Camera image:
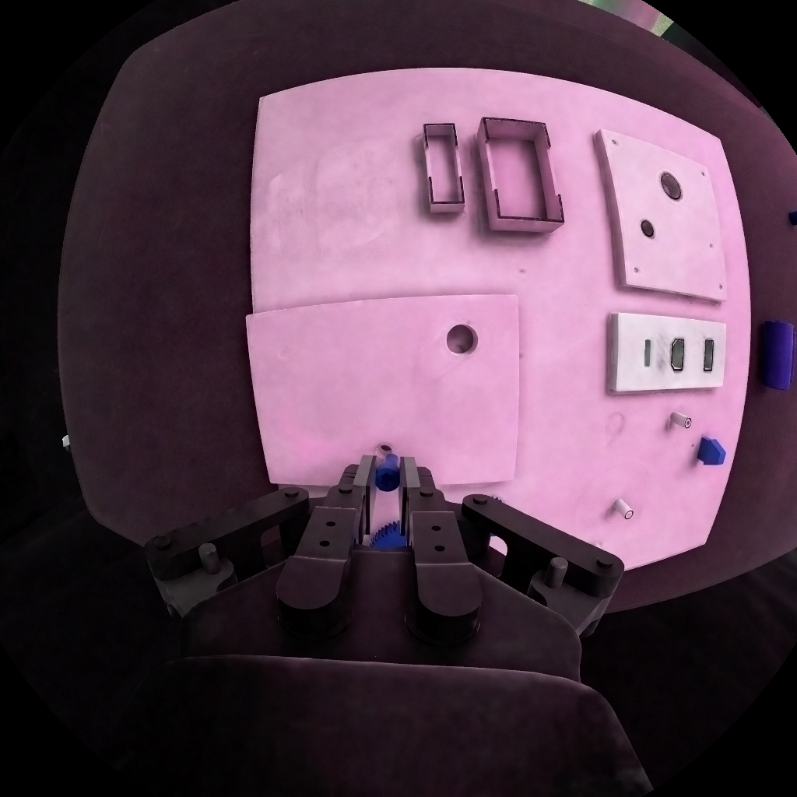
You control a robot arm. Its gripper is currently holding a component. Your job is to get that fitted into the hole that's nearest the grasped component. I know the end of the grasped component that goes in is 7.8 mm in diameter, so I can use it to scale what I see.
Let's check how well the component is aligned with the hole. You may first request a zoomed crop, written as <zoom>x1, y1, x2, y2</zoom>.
<zoom>340, 420, 440, 520</zoom>
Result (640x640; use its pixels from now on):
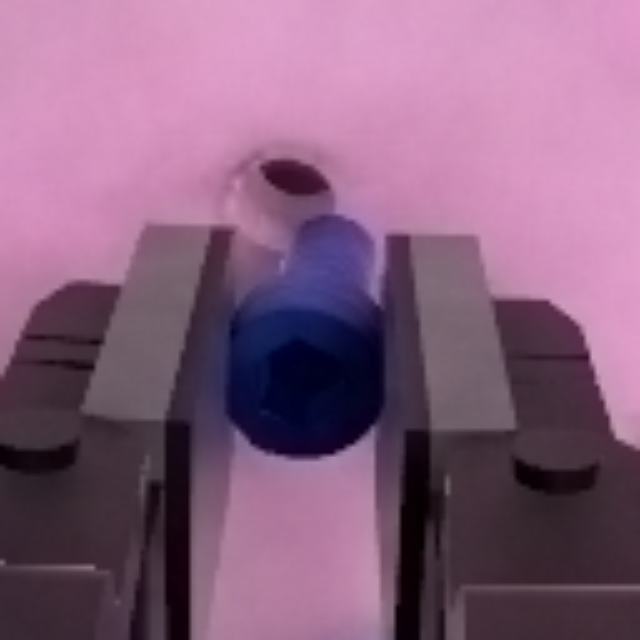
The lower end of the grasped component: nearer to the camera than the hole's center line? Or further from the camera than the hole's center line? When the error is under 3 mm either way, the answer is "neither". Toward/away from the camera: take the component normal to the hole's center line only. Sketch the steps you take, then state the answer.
Leading end at (332, 256), hole at (285, 206)
Gap along the axis ≈ 5.3 mm
Pushed straight in, it lands at (338, 231)
Its miss has a component of 10.4 px further from the camera
Scale that way ≈ 10.57 px/mm
Offset = 10.4 / 10.57 = 1.0 mm
Answer: neither
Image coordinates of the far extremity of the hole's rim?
(273, 249)
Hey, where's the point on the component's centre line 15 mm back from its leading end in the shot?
(315, 324)
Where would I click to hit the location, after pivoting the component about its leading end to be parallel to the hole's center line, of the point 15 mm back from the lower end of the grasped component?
(313, 334)
